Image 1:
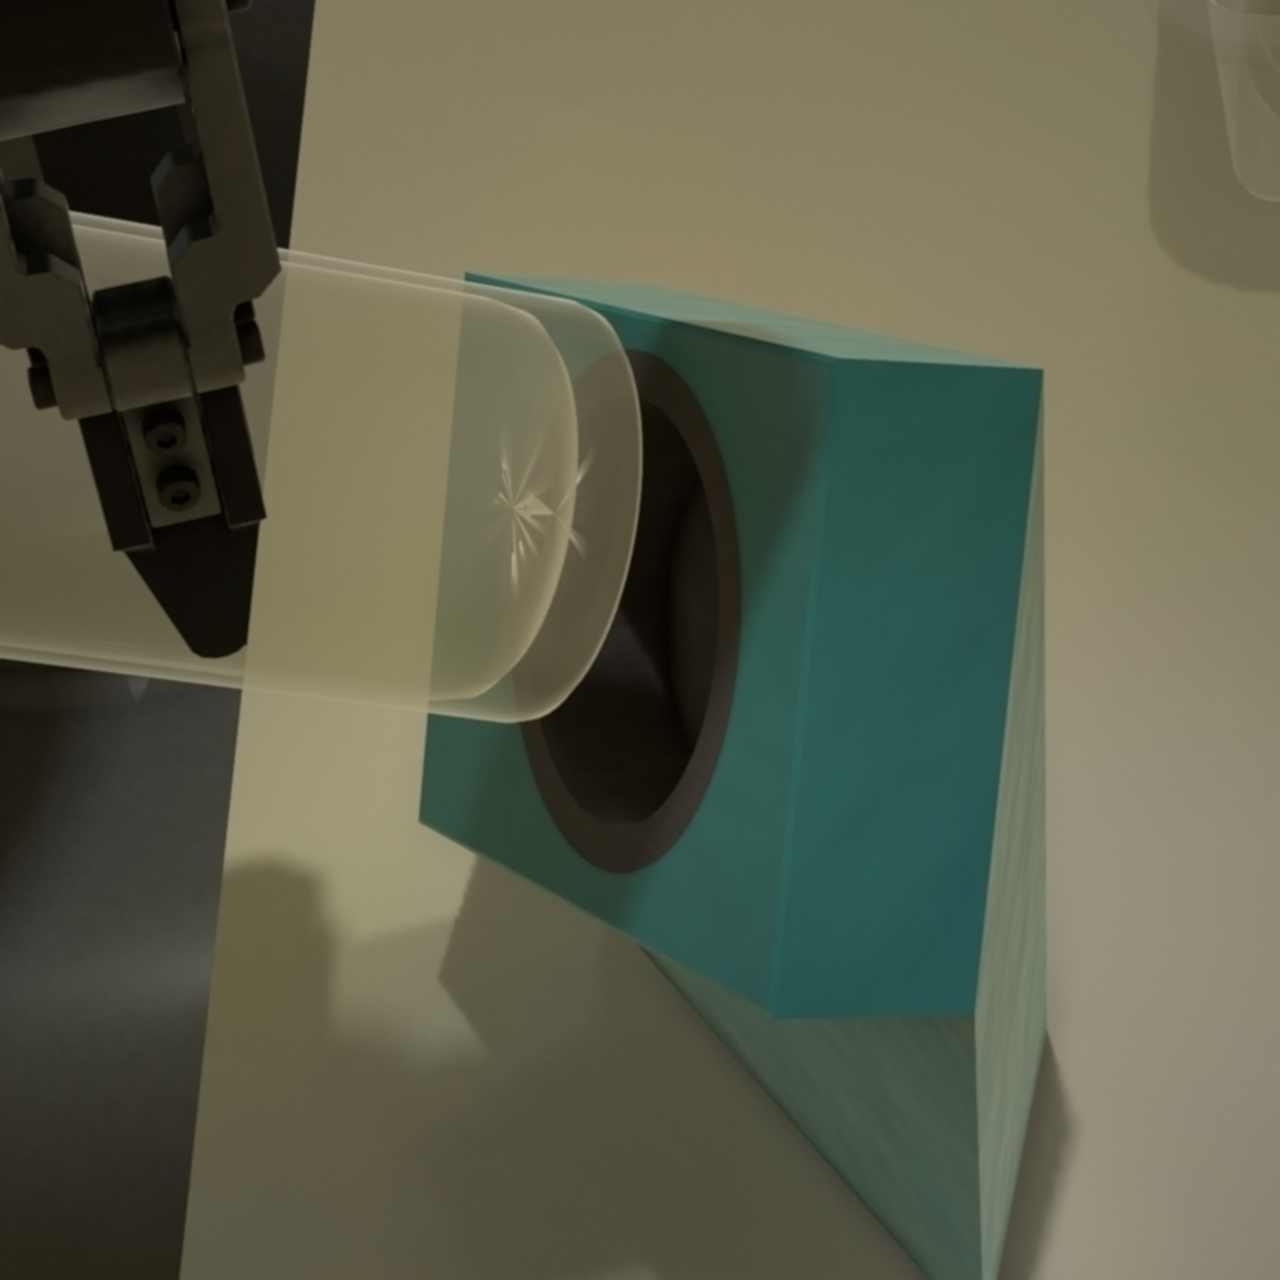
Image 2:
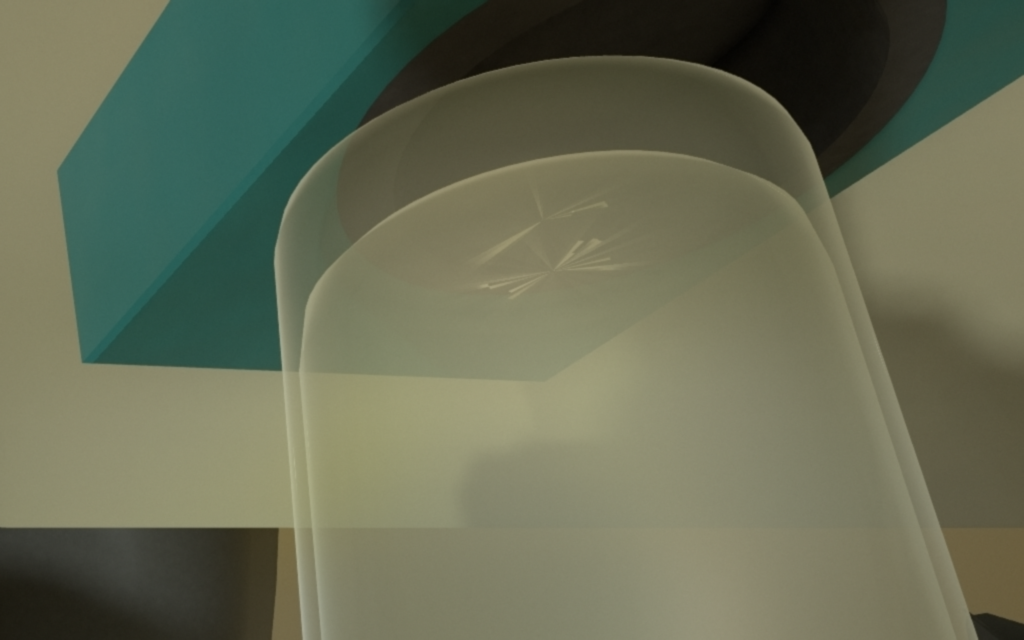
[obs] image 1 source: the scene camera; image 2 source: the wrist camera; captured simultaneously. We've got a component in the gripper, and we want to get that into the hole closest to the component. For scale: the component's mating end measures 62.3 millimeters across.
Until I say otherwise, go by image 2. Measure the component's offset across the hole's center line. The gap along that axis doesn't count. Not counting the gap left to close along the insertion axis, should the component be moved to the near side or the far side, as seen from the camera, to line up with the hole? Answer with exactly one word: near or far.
far
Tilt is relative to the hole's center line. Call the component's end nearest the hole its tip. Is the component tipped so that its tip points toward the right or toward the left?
Its tip points toward the right.
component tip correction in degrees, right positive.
-6
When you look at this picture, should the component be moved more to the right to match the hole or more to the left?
right
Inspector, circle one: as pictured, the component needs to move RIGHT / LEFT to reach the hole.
Right
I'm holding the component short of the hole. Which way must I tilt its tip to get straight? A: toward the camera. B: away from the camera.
A
